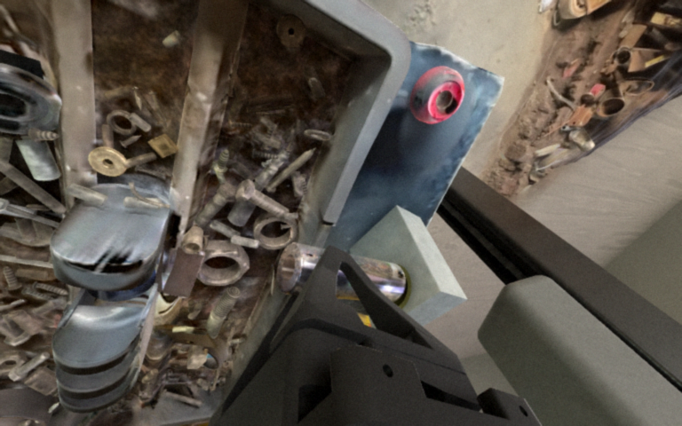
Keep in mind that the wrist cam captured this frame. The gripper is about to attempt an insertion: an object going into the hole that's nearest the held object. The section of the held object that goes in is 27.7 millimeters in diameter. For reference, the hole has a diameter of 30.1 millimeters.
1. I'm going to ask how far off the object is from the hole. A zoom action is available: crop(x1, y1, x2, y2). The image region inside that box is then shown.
crop(230, 166, 490, 426)
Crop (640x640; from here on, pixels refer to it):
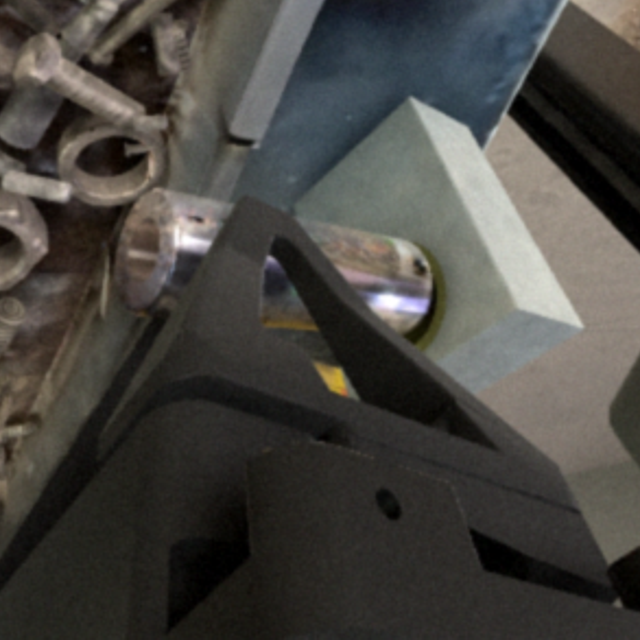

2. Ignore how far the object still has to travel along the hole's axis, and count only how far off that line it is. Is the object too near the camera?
Yes

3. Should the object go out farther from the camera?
Yes

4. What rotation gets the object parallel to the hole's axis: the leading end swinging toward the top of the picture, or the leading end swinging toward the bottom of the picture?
Down

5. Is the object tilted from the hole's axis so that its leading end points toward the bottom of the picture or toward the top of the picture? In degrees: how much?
Up, 5.6°

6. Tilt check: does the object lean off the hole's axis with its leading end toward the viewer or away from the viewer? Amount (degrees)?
Away, 1.0°

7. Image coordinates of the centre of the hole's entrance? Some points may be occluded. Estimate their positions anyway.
(396, 300)

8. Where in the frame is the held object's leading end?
(396, 286)

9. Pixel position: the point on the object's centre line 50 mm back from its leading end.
(259, 269)

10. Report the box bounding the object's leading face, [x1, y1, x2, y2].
[362, 239, 434, 336]

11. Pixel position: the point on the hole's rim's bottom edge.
(385, 350)

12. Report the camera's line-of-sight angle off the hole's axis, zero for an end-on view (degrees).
41.9°

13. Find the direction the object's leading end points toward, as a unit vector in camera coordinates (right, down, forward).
[0.78, 0.24, 0.58]

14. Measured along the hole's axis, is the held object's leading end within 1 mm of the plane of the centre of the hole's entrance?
No

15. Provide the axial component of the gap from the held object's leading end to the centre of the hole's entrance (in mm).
9.9 mm

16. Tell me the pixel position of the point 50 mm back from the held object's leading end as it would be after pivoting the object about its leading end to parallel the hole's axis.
(261, 248)

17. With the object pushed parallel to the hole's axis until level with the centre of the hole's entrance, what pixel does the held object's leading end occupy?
(418, 293)

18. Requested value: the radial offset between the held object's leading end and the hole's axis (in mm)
8.5 mm
